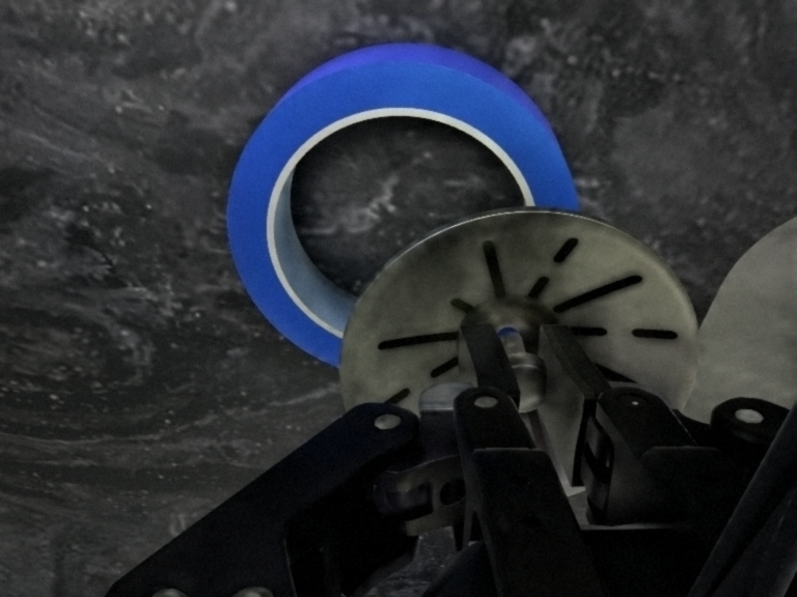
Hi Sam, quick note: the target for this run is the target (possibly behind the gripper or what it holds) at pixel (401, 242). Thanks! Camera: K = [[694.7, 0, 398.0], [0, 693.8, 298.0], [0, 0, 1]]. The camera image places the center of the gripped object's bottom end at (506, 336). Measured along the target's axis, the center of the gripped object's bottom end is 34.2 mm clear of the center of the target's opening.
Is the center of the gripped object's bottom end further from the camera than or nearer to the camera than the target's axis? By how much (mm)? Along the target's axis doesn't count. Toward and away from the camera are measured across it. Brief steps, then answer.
Leading end at (506, 336), target at (401, 242)
Gap along the axis ≈ 34.2 mm
Pushed straight in, it lands at (498, 272)
Its miss has a component of 31.3 px further from the camera
Scale that way ≈ 2.95 px/mm
Offset = 31.3 / 2.95 = 10.6 mm
=> Further, 10.6 mm
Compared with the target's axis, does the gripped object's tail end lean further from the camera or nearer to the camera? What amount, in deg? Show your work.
If it were straight, the gripped object would be seen about 35° from end-on
It's seen about 33° from end-on
Its tail end leans 35 - 33 = 2° nearer to the camera, so its leading end points further from the camera
=> Nearer, 2 degrees
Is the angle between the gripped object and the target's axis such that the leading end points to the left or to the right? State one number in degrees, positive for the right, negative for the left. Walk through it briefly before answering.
Leading end at (506, 336)
20 mm back along its center line: (518, 381)
If it were straight, that would be at (513, 384)
The difference has a component of 4.7 px to the right
At about 4.29 px/mm, that's 4.7 / 4.29 = 1.1 mm
Its tail end leans asin(1.1 / 20) = 3° that way, so its leading end points to the left
=> -3
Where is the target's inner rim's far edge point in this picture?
(407, 348)
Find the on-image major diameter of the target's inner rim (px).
258 px
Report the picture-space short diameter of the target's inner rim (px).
230 px
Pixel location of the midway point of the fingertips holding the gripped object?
(511, 361)
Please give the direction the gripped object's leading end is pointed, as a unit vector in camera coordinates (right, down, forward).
[0.00, -0.49, 0.87]
